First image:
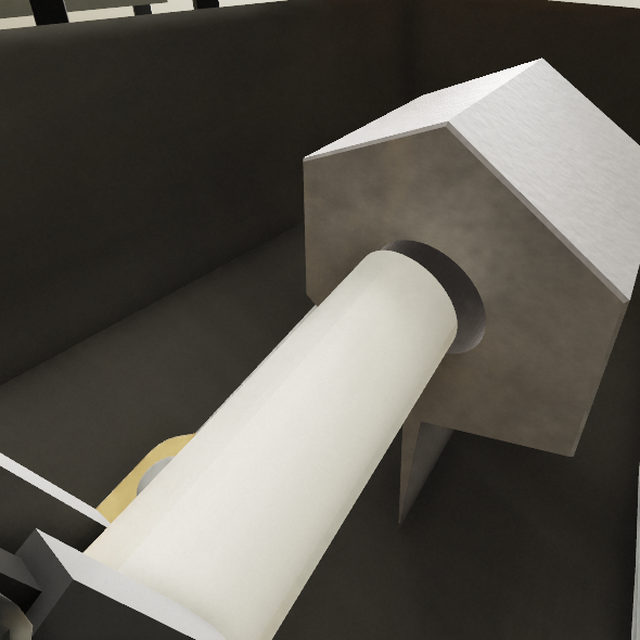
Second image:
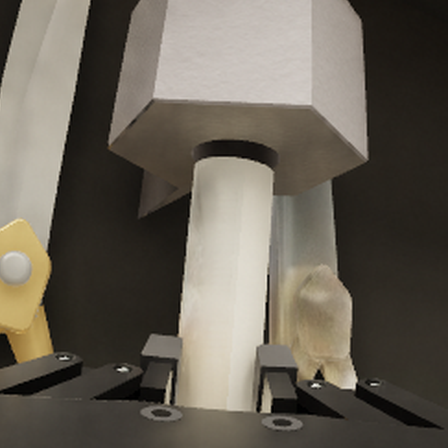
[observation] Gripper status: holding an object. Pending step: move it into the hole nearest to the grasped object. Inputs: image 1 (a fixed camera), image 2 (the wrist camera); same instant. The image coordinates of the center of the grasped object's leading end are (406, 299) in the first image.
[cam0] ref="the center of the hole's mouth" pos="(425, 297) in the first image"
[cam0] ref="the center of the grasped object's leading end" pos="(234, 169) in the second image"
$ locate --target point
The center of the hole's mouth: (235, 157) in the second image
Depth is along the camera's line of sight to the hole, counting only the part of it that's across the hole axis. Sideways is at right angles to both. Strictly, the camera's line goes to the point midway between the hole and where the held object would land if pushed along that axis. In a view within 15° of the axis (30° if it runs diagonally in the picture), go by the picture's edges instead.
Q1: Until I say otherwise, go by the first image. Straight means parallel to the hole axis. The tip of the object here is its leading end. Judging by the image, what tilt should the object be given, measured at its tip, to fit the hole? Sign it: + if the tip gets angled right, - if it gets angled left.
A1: 3°
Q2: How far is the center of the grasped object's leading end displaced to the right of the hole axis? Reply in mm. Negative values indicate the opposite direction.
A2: -2.0
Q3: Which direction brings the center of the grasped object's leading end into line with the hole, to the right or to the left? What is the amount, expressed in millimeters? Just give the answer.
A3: 2.0 mm right
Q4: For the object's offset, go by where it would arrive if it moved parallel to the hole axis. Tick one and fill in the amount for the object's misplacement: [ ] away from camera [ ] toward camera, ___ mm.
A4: Toward camera, 1.4 mm
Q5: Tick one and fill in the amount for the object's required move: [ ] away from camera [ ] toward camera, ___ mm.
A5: Away from camera, 1.4 mm
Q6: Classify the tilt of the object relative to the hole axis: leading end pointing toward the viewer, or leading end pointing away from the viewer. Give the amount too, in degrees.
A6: 3° toward
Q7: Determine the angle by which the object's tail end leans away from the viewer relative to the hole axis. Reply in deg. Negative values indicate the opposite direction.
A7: 3
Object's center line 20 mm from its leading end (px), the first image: (319, 409)
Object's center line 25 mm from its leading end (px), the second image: (225, 276)
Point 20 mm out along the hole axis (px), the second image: (229, 238)
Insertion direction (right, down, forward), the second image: [0.07, -0.86, 0.50]
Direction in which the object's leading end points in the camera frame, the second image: [0.08, -0.90, 0.44]
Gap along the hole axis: 4.0 mm
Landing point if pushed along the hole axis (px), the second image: (235, 153)
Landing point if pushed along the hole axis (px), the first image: (419, 283)
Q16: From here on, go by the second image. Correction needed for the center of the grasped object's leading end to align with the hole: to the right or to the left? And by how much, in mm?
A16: 0.2 mm right
